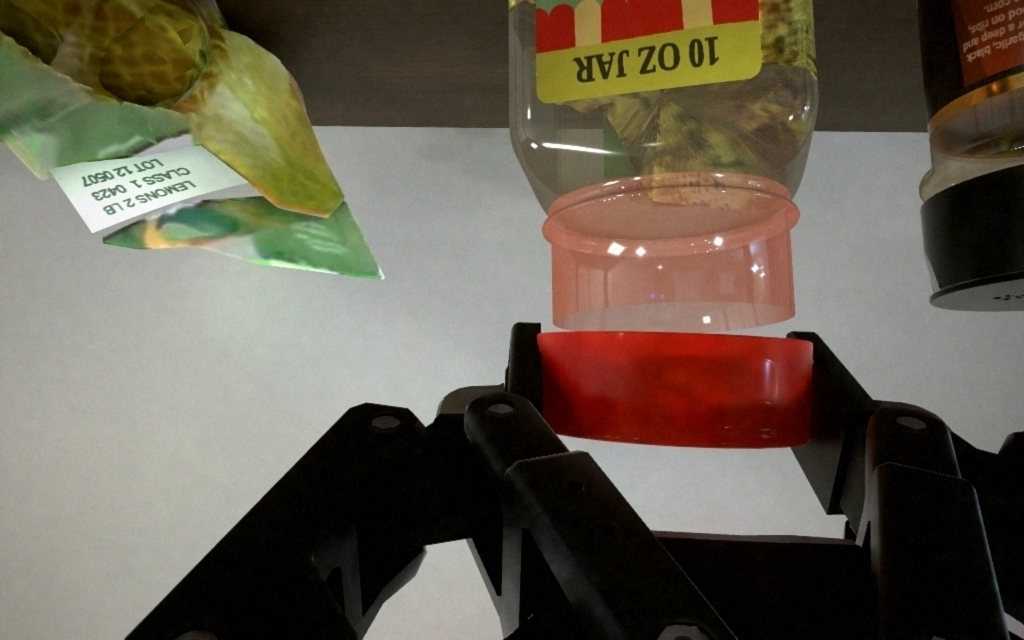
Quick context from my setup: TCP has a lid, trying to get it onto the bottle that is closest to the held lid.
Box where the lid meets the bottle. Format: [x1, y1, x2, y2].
[470, 30, 930, 490]
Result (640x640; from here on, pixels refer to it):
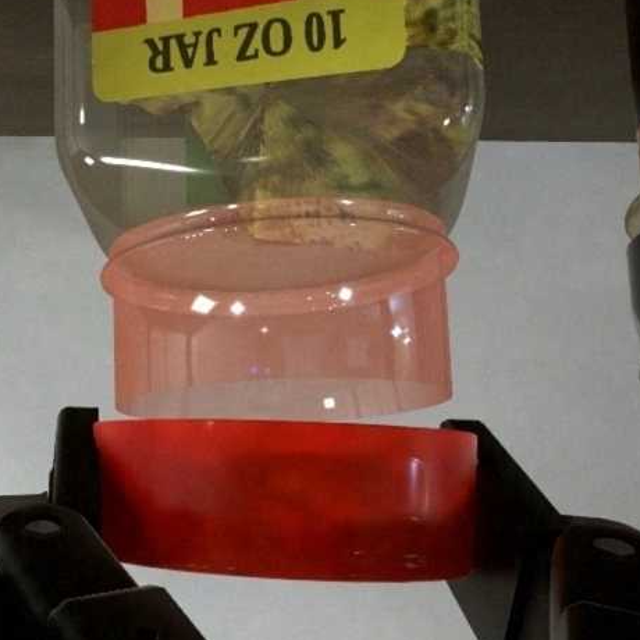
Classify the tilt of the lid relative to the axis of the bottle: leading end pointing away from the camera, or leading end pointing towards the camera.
towards
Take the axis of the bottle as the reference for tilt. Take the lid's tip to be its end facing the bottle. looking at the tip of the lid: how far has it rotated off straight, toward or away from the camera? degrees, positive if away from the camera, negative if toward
-4.1°
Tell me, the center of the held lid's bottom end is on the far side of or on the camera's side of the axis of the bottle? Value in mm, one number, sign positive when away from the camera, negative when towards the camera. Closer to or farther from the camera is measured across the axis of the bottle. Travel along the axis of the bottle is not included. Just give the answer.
2.8
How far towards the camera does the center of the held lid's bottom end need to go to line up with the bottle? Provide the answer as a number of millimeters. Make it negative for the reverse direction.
2.8
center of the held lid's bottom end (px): (278, 429)
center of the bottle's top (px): (273, 281)
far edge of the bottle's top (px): (274, 319)
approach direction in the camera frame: [-0.01, -0.99, 0.14]
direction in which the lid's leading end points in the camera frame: [0.04, -1.00, 0.06]
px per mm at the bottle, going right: 6.8
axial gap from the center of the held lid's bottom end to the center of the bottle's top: 21.9 mm
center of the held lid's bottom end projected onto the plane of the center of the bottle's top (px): (272, 286)
